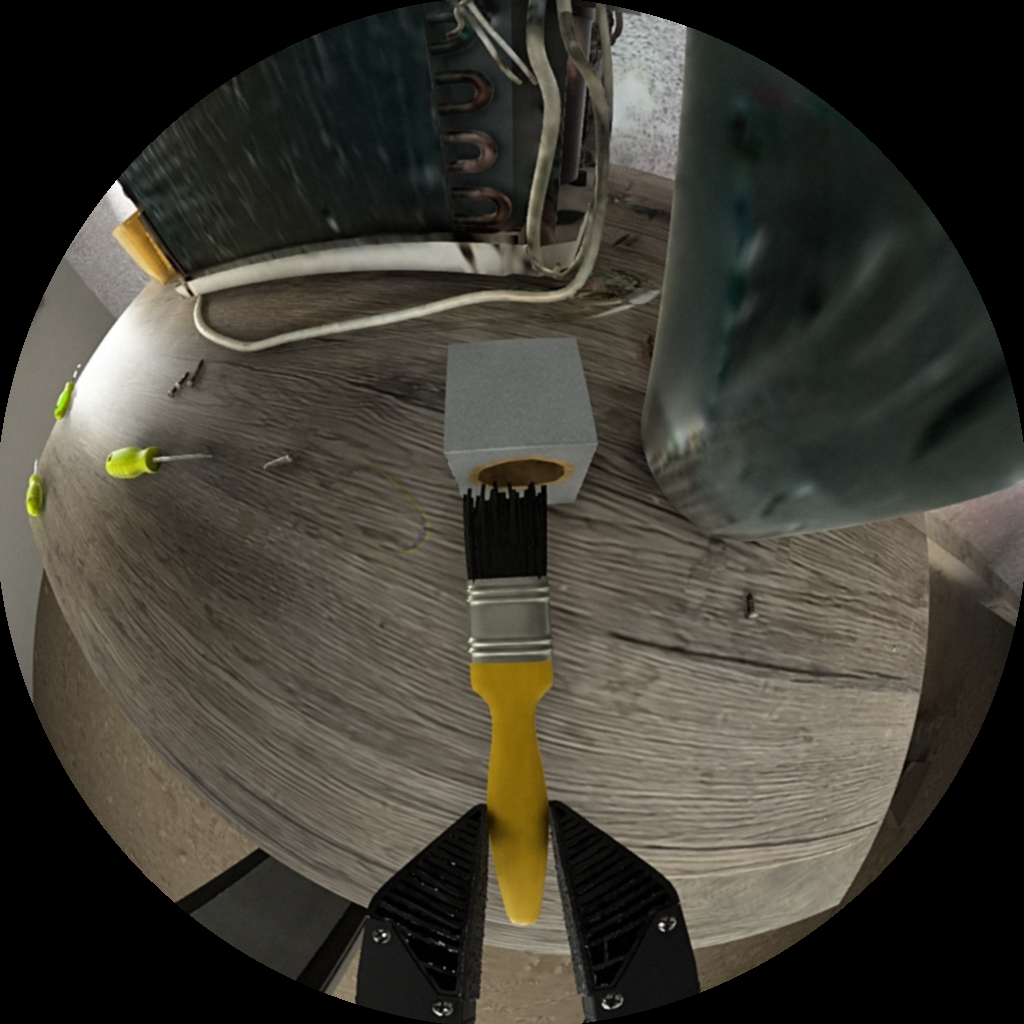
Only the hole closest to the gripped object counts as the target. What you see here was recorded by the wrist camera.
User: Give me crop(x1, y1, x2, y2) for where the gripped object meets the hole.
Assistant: crop(410, 360, 820, 770)
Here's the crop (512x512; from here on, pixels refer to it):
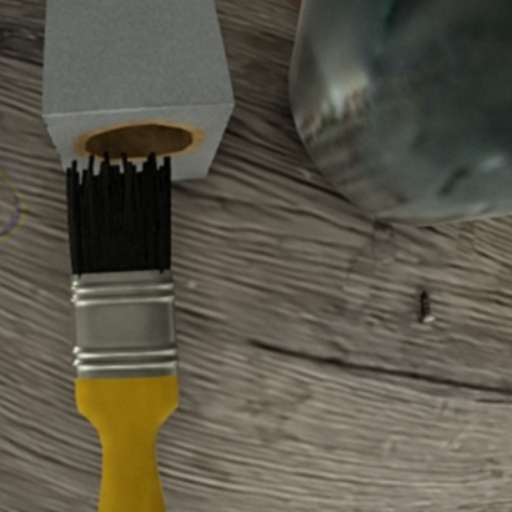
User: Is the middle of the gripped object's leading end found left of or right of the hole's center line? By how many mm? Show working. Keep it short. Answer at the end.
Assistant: Leading end at [117, 160], hole at [138, 142]
Gap along the axis ≈ 6.3 mm
Pushed straight in, it lands at [115, 139]
Its miss has a component of 22.8 px left
Scale that way ≈ 3.55 px/mm
Offset = 22.8 / 3.55 = 6.4 mm
Final answer: 6.4 mm left
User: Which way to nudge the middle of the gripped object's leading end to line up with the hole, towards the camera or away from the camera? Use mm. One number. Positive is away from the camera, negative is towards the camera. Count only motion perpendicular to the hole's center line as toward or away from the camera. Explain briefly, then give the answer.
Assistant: Leading end at [117, 160], hole at [138, 142]
Gap along the axis ≈ 6.3 mm
Pushed straight in, it lands at [115, 139]
Its miss has a component of 4.0 px towards the camera
Scale that way ≈ 1.48 px/mm
Offset = 4.0 / 1.48 = 2.7 mm
Final answer: 2.7
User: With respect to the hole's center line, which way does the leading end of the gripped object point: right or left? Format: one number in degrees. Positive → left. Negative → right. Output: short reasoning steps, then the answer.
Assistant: Leading end at [117, 160]
50 mm back along its center line: [124, 348]
If it were straight, that would be at [127, 348]
The difference has a component of 3.0 px left
At about 4.02 px/mm, that's 3.0 / 4.02 = 0.7 mm
Its tail end leans asin(0.7 / 50) = 1° that way, so its leading end points right
Final answer: -1
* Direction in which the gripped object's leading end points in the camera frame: [-0.04, -0.95, 0.31]
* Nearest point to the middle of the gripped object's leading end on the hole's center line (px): [140, 162]
